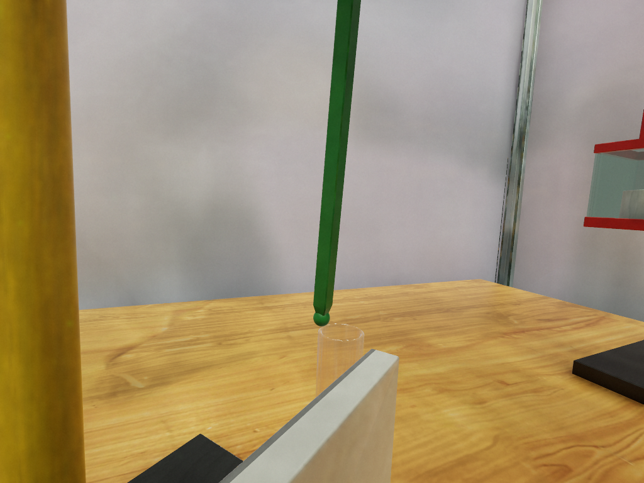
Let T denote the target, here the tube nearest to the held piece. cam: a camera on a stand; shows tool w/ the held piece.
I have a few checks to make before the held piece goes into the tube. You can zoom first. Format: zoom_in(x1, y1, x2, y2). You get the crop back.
zoom_in(250, 180, 430, 360)
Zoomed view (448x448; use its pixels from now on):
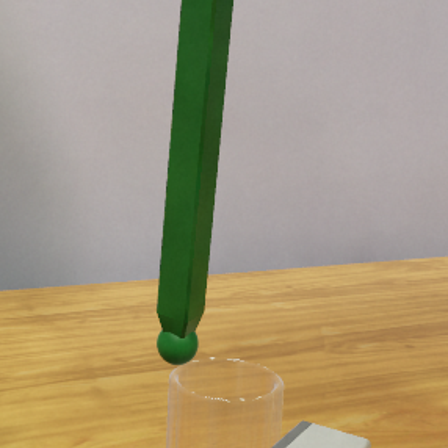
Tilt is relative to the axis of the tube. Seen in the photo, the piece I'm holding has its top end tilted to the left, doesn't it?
No
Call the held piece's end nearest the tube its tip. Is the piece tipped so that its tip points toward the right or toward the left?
Its tip points toward the left.
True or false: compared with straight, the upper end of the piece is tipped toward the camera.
True
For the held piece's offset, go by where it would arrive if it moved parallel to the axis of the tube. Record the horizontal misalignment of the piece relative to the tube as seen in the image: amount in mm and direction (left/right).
5.6 mm left
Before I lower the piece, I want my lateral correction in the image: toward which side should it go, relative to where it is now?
The right.
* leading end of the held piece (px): [175, 363]
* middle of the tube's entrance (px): [226, 377]
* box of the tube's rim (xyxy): [178, 359, 274, 397]
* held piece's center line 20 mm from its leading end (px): [191, 186]
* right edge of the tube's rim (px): [275, 380]
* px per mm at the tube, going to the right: 9.1
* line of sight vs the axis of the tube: 68°
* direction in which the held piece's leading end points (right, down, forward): [-0.08, 0.97, 0.21]
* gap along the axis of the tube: 1.5 mm
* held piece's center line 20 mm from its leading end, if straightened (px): [183, 182]
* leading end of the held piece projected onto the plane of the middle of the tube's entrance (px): [175, 376]
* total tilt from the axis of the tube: 7°
